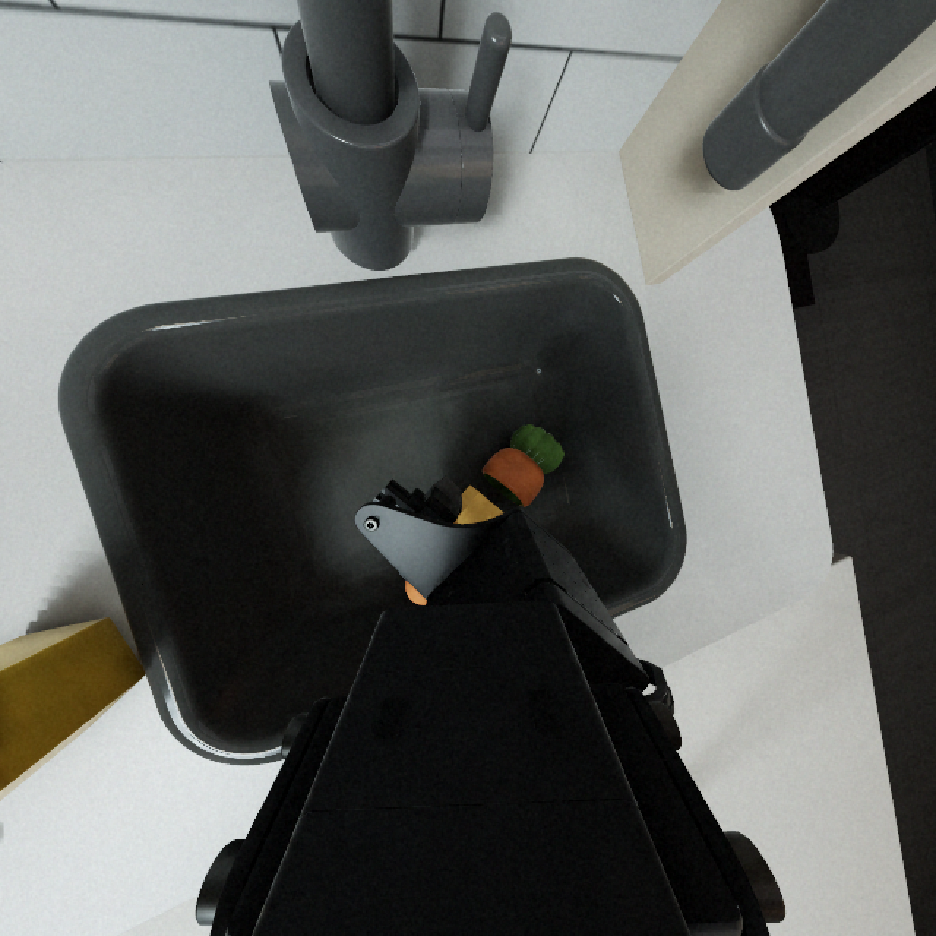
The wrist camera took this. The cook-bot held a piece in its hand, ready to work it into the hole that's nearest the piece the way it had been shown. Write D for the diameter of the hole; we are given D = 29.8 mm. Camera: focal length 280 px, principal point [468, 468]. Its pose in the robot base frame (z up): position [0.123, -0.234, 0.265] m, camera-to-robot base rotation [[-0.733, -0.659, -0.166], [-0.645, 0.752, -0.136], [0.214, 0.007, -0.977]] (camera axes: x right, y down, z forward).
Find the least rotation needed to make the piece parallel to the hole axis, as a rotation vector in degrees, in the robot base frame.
[5, 0, -2]
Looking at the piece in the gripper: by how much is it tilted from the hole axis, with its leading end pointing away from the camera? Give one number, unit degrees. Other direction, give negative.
-6
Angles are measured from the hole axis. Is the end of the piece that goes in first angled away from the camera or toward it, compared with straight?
toward
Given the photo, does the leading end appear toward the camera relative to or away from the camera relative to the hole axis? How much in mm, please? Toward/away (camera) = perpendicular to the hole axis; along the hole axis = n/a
Unclear from this view: probably between 27.0 mm toward and 4.0 mm toward. I'd look again from closer, or from another side.
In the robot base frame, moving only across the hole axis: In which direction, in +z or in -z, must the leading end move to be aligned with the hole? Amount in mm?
Hard to tell from this view: probably between 24.0 mm -z and 12.0 mm -z. I'd look again from closer, or from another side.
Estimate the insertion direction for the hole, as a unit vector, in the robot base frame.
[0.00, -1.00, -0.01]
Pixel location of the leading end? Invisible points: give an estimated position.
[491, 502]
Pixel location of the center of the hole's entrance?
[502, 489]
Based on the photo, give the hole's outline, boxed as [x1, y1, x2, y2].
[483, 473, 522, 505]
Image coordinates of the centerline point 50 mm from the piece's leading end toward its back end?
[433, 573]
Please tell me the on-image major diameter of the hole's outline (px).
49 px
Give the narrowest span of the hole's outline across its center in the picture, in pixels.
8 px
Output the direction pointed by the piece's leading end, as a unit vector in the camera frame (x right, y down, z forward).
[0.64, -0.77, 0.05]
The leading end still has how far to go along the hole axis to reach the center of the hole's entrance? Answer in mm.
12.4 mm
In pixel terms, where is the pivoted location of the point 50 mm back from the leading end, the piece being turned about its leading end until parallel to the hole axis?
[431, 575]
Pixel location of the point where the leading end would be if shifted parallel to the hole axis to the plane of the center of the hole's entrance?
[505, 485]
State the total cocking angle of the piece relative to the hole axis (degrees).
6°
